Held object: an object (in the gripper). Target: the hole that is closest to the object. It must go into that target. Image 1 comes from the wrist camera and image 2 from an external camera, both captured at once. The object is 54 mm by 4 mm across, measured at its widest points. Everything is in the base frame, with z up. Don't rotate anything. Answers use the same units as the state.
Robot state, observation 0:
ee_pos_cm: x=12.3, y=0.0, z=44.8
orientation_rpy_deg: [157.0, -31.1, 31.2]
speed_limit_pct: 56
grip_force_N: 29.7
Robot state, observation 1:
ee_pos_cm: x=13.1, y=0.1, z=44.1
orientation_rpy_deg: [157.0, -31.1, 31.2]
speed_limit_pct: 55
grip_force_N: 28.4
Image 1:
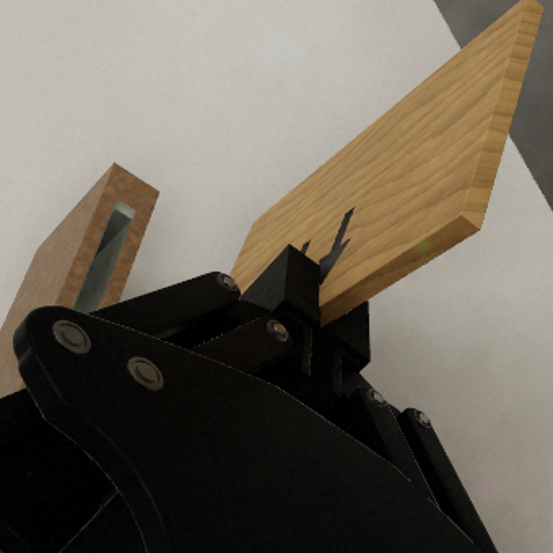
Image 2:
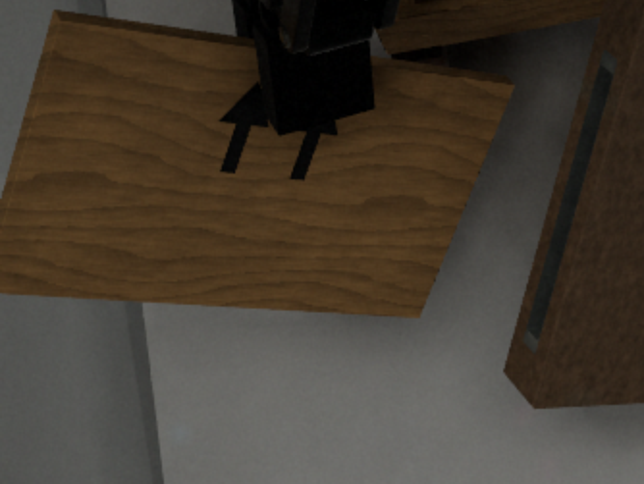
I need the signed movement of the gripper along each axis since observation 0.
x=0.8, y=0.1, z=-0.7
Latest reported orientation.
[157.0, -31.1, 31.2]
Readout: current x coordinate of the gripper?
13.1
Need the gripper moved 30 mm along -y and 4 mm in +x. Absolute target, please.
x=13.5, y=-2.9, z=44.1
